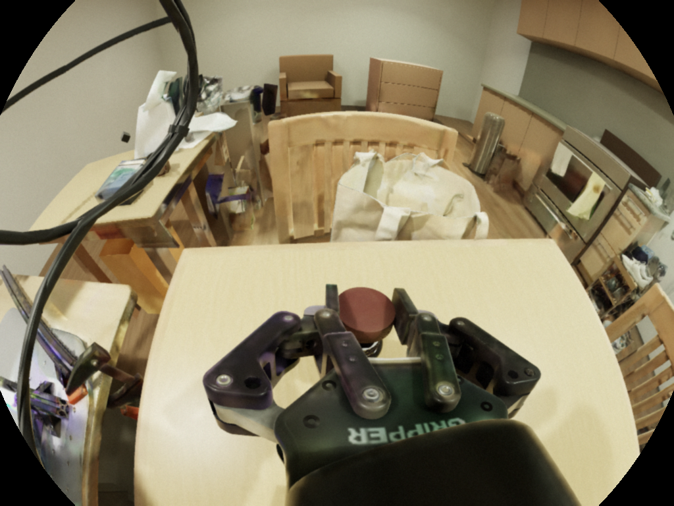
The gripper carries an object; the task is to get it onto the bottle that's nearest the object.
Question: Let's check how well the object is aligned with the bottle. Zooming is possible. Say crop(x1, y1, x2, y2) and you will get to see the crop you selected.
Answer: crop(290, 280, 420, 410)
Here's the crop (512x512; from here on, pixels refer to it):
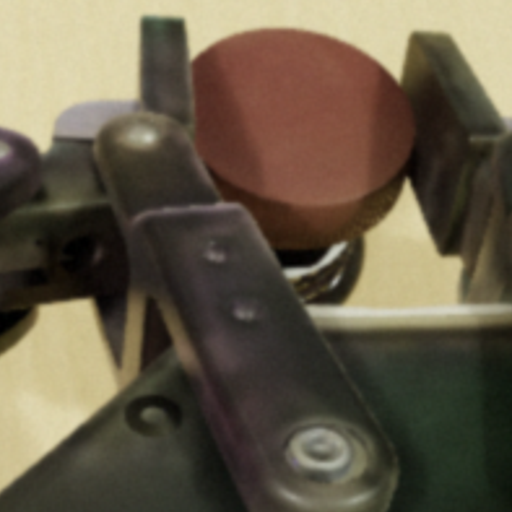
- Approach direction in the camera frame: [-0.04, 0.67, 0.74]
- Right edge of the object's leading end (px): (404, 179)
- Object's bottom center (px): (286, 151)
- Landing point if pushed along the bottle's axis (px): (264, 232)
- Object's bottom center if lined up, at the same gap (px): (298, 113)
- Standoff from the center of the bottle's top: 36.2 mm
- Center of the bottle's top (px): (275, 199)

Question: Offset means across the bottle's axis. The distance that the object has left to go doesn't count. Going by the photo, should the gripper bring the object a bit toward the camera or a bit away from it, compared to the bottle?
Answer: A bit away from the camera, 7.8 mm.

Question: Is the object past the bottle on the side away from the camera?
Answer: No

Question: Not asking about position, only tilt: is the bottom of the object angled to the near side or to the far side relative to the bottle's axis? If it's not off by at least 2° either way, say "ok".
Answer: Near side

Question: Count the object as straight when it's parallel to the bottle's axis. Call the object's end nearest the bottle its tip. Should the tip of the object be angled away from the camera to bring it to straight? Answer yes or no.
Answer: yes
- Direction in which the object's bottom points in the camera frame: [-0.10, 0.82, 0.56]

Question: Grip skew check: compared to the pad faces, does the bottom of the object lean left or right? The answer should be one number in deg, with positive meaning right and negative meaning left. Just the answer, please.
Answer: 0
